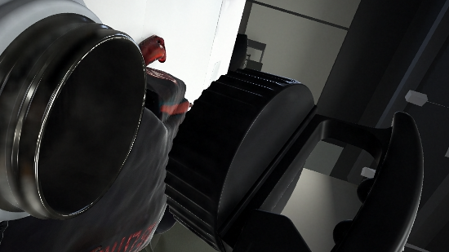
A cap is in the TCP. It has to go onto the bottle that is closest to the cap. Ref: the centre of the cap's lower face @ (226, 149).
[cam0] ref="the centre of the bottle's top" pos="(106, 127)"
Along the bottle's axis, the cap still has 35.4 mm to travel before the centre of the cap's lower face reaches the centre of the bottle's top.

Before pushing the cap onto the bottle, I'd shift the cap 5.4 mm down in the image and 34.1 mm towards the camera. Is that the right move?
No. Swing the cap's back end 7.4° up in the image and 27.0° away from the camera, pivoting on its leading end. Then make that move, and slide it straight on.
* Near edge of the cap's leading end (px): (178, 124)
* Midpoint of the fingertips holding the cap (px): (274, 228)
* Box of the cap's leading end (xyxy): [163, 67, 270, 225]
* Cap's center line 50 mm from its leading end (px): (344, 204)
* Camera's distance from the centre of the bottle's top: 10.2 cm
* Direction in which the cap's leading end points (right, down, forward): [-0.80, -0.33, 0.50]
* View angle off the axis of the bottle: 65.2°
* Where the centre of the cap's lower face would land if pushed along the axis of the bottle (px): (146, 124)
